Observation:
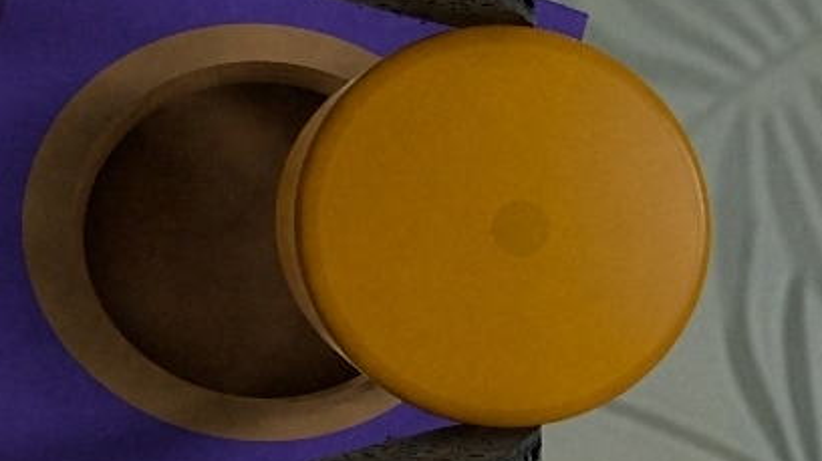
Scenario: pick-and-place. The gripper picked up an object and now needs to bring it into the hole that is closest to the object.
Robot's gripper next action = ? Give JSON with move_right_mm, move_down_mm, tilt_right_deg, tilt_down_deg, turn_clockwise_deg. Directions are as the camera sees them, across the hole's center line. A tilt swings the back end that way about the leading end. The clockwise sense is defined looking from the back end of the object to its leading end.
{"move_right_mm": -26.1, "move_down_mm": 0.2, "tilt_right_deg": -2, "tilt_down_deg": -4, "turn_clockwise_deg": 0}
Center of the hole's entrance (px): (275, 232)
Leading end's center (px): (468, 226)
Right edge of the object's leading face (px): (638, 232)
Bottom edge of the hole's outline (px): (275, 404)
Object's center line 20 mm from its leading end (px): (495, 227)
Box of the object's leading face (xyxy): [275, 52, 637, 396]
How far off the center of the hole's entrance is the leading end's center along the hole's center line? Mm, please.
Hard to tell when looking along the axis: roughly 13 to 39 mm. A look from the side would settle it.
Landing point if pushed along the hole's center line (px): (444, 236)
